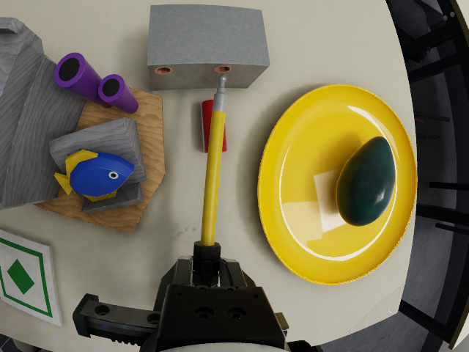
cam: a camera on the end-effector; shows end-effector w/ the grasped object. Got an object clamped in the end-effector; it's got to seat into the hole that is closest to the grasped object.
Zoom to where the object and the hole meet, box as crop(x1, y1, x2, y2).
crop(170, 40, 270, 140)
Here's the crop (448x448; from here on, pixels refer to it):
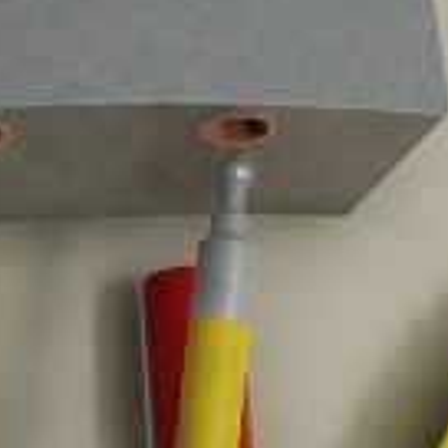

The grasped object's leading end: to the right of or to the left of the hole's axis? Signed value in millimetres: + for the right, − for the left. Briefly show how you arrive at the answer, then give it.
Leading end at (238, 149), hole at (237, 130)
Gap along the axis ≈ 3.5 mm
Pushed straight in, it lands at (236, 129)
Its miss has a component of 0.8 px to the left
Scale that way ≈ 6.27 px/mm
Offset = 0.8 / 6.27 = 0.1 mm
So: -0.1

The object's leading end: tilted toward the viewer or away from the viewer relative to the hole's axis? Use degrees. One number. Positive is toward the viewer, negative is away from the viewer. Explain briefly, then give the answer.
If it were straight, the object would be seen about 67° from end-on
It's seen about 63° from end-on
Its rear end leans 67 - 63 = 4° toward the viewer, so its leading end points away from the viewer
So: -4

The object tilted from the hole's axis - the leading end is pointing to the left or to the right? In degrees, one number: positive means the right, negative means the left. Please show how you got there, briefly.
Leading end at (238, 149)
30 mm back along its center line: (219, 324)
If it were straight, that would be at (252, 327)
The difference has a component of 32.9 px to the left
At about 6.57 px/mm, that's 32.9 / 6.57 = 5.0 mm
Its rear end leans asin(5.0 / 30) = 10° that way, so its leading end points to the right
So: +10
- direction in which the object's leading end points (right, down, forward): [0.09, -1.00, 0.03]
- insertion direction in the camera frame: [-0.08, -1.00, -0.05]
